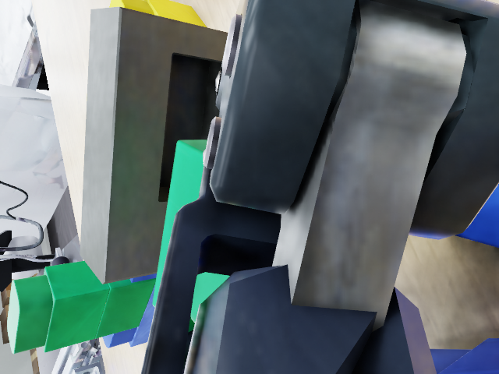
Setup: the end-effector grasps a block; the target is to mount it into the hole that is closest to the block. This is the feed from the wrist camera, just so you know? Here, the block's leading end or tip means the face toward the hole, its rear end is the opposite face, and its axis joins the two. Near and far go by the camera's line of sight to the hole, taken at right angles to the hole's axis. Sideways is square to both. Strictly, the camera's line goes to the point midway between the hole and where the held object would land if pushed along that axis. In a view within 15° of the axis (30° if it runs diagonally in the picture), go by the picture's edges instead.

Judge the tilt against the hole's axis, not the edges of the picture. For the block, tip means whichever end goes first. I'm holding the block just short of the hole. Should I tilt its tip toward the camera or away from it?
Away from the camera.
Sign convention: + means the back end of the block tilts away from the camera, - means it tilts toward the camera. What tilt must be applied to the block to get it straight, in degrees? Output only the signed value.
-8
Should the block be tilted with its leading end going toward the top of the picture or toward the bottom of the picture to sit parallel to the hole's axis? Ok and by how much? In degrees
down, 1°
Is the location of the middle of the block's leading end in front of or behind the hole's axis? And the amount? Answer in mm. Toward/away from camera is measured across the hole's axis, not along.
in front, 5.4 mm
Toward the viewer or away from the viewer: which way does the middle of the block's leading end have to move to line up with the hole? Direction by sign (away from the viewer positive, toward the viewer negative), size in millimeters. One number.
5.4
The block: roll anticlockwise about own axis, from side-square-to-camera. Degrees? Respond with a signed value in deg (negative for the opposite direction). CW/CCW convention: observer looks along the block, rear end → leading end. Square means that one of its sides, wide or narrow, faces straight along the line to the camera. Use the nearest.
34
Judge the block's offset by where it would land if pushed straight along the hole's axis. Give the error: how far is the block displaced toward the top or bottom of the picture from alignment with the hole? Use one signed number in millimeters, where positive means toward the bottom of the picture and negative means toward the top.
+32.1 mm
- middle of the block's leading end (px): (198, 221)
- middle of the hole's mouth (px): (197, 132)
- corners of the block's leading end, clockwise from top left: (176, 139), (245, 139), (215, 283), (151, 305)
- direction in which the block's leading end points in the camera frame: [-0.69, -0.36, 0.63]
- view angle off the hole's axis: 33°
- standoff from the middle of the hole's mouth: 36.3 mm
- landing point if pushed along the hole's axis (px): (154, 192)
